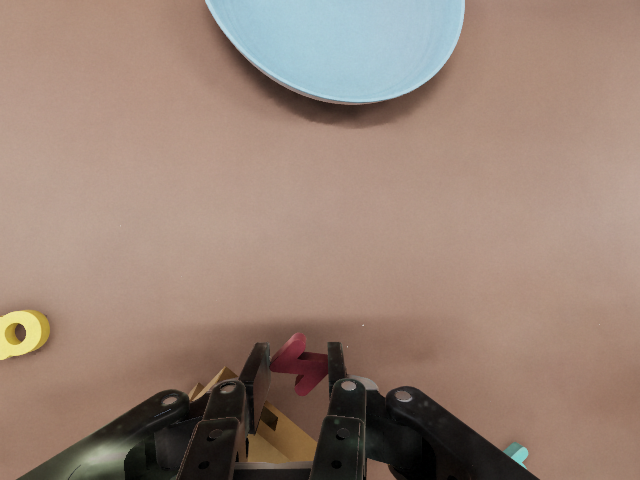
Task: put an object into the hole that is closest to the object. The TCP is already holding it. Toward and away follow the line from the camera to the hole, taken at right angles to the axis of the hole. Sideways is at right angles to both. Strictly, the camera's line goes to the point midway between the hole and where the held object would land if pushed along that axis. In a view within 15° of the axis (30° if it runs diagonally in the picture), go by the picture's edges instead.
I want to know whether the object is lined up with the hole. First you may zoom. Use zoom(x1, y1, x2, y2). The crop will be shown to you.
zoom(190, 330, 340, 480)
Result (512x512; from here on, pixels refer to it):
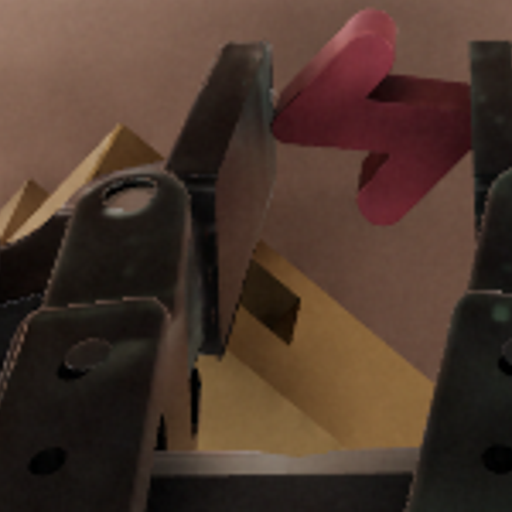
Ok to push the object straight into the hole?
No. Shift the object 9.5 mm toward the camera. Then push it straight in.
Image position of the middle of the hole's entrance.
(229, 267)
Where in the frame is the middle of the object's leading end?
(326, 168)
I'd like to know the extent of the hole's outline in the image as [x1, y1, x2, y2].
[152, 191, 301, 347]
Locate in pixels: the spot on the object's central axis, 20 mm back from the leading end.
(417, 74)
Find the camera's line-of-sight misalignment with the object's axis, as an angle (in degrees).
62°
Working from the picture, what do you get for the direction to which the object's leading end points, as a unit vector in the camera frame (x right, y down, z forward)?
[-0.67, 0.73, 0.12]
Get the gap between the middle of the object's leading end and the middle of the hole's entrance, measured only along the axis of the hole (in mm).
15.6 mm
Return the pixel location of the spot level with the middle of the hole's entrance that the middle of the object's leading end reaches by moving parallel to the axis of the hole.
(257, 237)
